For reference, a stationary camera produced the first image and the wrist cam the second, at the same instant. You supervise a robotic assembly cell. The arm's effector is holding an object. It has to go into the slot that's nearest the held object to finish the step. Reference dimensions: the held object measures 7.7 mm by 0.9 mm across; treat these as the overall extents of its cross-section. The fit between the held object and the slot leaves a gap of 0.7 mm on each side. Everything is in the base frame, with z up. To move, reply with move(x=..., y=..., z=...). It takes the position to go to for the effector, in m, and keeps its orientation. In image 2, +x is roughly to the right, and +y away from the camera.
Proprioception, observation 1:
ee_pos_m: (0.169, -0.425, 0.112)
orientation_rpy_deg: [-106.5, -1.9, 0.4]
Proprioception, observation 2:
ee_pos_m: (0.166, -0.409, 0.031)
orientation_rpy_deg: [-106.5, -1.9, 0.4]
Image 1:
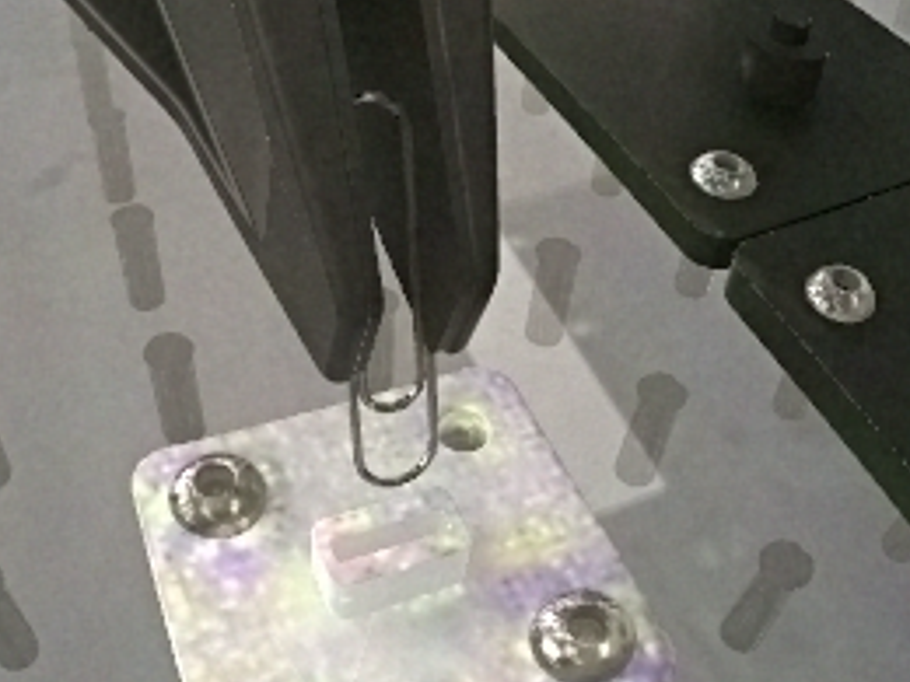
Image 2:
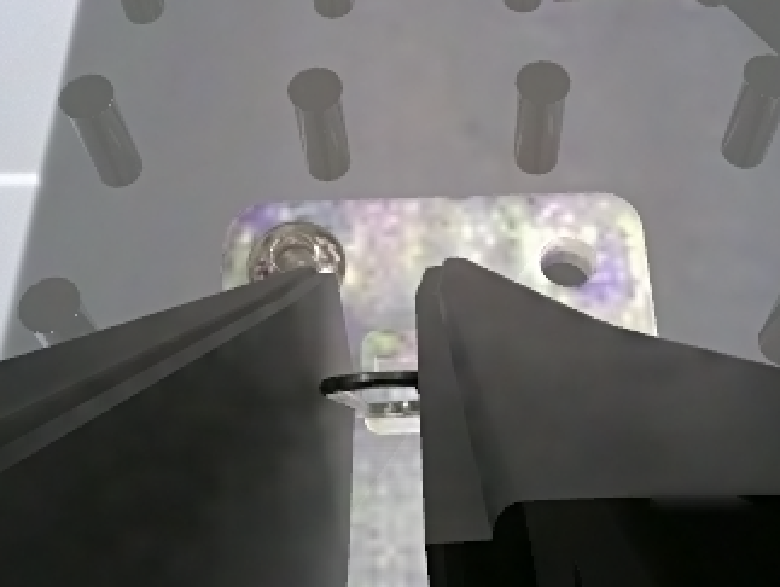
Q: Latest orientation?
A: [-106.5, -1.9, 0.4]
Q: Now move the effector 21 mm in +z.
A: move(x=0.166, y=-0.409, z=0.052)
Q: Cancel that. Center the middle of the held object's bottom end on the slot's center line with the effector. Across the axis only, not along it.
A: move(x=0.168, y=-0.405, z=0.031)
